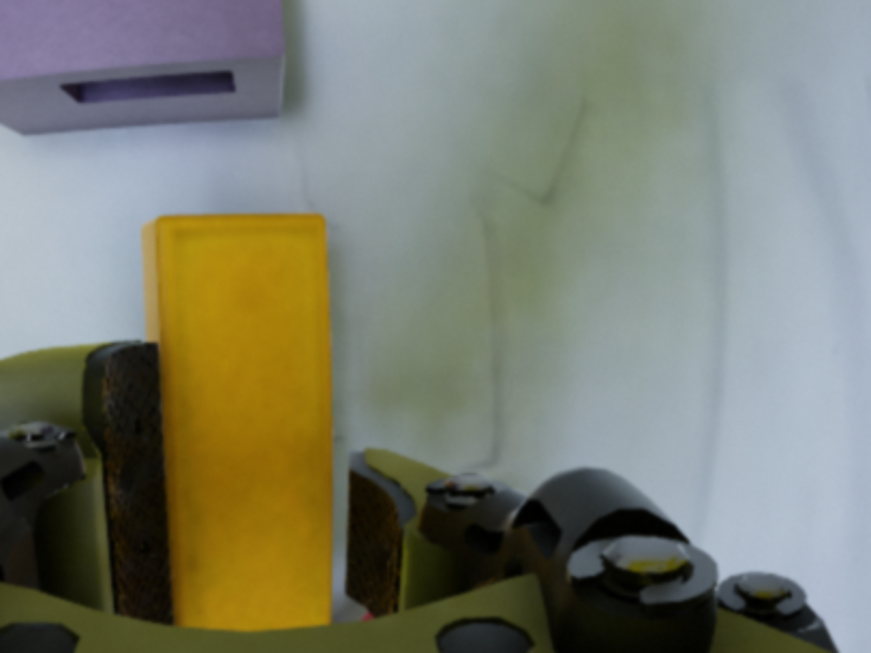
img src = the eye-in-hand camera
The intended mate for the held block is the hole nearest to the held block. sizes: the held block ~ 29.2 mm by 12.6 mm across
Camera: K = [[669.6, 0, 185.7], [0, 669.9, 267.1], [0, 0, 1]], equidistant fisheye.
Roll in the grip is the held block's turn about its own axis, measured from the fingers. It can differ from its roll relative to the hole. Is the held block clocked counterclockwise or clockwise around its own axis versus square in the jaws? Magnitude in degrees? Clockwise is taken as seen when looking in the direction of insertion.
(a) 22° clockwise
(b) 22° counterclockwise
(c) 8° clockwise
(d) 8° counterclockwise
a

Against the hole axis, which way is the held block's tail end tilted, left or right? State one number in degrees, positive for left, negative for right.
0

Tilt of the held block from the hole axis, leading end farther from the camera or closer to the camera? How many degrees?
Farther, 1°

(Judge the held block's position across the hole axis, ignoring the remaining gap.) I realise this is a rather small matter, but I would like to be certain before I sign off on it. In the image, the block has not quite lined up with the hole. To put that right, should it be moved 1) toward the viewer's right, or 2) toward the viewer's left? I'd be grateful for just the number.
2

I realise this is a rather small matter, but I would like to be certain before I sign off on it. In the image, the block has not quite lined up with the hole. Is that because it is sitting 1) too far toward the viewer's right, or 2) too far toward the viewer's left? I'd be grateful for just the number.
1

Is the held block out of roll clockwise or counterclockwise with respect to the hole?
Clockwise

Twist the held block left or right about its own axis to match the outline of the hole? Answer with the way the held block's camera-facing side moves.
Left

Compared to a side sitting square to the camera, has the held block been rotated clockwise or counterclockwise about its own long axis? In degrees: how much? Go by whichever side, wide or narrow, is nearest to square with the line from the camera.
Clockwise, 20°

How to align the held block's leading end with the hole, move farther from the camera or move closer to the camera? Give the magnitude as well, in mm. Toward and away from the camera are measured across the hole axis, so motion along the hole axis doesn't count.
Farther, 10.6 mm

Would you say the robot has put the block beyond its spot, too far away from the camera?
No

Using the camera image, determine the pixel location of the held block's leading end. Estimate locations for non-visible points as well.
(232, 216)

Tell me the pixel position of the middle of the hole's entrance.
(149, 87)

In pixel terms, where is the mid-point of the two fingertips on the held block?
(258, 494)

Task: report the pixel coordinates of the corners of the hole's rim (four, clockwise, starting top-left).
(57, 84), (232, 70), (236, 92), (79, 103)

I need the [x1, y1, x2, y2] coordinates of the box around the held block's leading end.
[139, 212, 327, 221]

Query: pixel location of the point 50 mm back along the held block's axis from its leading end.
(243, 506)

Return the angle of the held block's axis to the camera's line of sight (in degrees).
85°

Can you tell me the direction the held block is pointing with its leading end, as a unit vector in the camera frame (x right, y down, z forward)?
[-0.04, -1.00, 0.01]

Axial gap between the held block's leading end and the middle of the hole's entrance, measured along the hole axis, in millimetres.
25.7 mm

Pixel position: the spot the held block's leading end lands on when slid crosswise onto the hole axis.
(154, 223)

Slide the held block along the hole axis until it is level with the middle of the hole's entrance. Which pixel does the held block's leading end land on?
(225, 68)

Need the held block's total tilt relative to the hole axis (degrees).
1°
